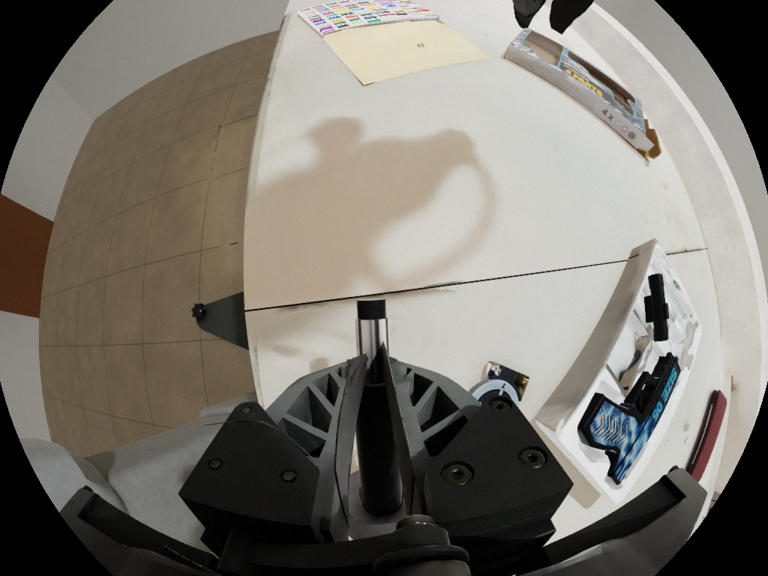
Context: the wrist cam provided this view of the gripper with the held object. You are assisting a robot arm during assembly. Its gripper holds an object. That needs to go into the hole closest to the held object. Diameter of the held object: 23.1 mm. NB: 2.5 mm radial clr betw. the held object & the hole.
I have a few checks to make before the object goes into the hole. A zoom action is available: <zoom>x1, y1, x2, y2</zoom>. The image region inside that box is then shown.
<zoom>280, 376, 480, 576</zoom>
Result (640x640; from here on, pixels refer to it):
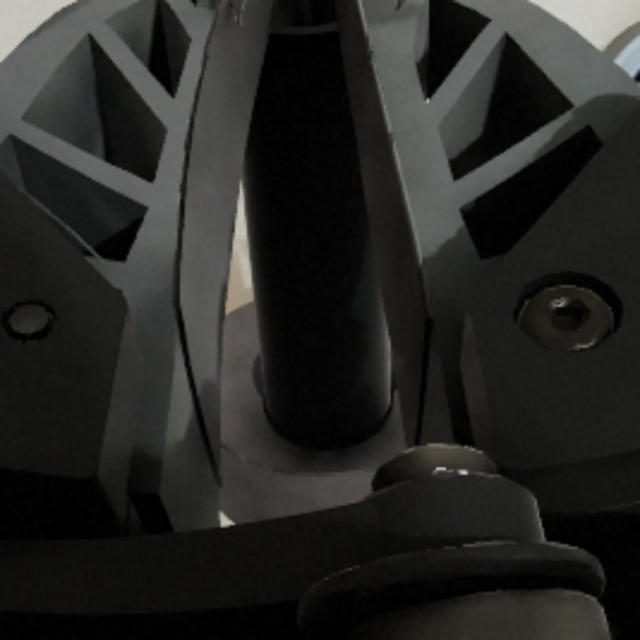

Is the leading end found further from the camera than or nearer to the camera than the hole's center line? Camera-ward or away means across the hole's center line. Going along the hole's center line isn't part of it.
nearer

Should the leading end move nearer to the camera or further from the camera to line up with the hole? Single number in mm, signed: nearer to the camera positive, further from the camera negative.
-11

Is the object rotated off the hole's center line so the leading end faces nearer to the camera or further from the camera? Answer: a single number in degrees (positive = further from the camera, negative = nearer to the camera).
-2

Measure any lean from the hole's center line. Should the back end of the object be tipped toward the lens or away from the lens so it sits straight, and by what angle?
Toward the lens, 2°
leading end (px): (328, 406)
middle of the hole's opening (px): (326, 369)
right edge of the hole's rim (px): (401, 364)
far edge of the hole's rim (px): (323, 323)
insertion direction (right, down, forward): [0.04, 1.00, 0.05]
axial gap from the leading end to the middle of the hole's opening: 1 mm
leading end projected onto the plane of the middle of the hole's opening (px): (328, 409)
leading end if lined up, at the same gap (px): (326, 367)
